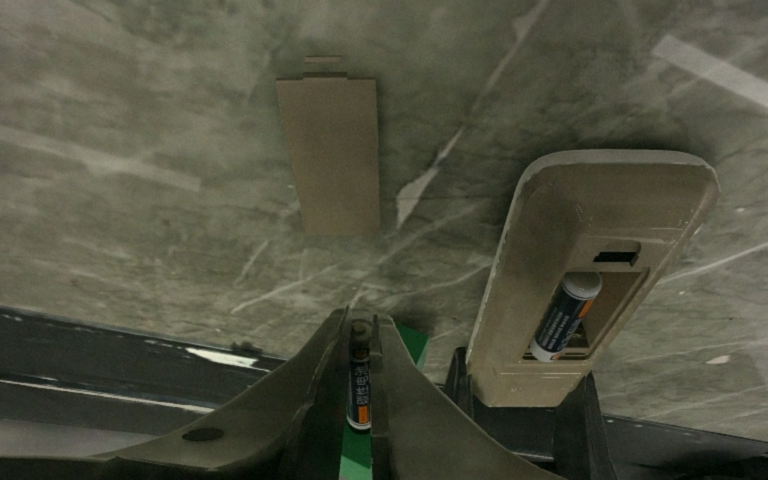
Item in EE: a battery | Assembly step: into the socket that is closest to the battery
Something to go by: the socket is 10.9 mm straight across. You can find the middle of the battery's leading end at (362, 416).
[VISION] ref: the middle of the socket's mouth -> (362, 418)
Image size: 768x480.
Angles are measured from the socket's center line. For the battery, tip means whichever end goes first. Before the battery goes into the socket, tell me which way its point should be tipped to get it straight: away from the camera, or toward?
Away

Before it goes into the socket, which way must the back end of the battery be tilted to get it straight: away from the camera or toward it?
The back end must be tilted 12.3° toward the camera.

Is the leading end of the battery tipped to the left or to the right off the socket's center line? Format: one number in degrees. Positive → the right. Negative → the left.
0.0
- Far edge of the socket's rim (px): (361, 402)
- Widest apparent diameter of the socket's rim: 32 px
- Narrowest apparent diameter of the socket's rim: 31 px
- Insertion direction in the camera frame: [-0.02, 0.64, 0.77]
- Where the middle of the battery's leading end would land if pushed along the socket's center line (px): (362, 419)
